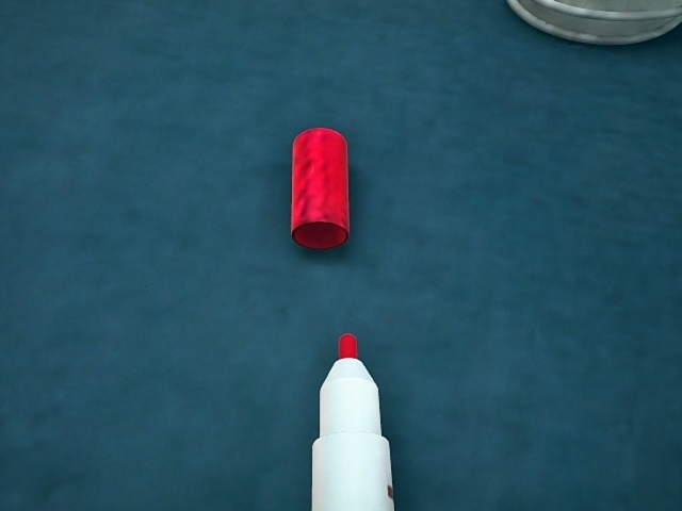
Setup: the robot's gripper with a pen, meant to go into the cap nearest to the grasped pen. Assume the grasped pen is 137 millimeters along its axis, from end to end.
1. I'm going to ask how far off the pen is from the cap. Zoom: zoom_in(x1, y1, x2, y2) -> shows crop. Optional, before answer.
zoom_in(110, 141, 480, 511)
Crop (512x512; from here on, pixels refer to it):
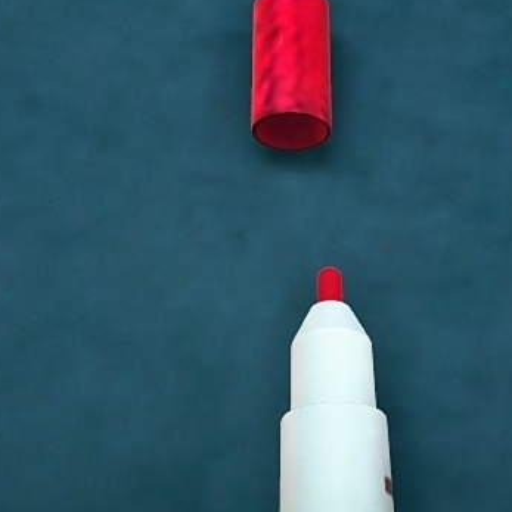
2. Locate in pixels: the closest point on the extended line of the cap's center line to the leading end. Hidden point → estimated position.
(292, 292)
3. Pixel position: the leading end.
(329, 270)
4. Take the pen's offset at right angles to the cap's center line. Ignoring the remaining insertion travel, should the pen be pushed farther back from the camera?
Yes.
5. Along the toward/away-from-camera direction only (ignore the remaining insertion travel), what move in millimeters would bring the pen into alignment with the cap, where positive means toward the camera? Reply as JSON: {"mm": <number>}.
{"mm": -12}
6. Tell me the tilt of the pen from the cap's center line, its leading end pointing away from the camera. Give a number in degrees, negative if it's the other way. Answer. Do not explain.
13
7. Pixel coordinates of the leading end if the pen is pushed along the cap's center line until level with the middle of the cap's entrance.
(324, 99)
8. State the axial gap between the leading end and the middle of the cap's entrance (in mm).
32
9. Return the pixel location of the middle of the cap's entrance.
(291, 132)
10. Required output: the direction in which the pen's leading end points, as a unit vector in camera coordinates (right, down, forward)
[-0.02, -0.77, 0.64]
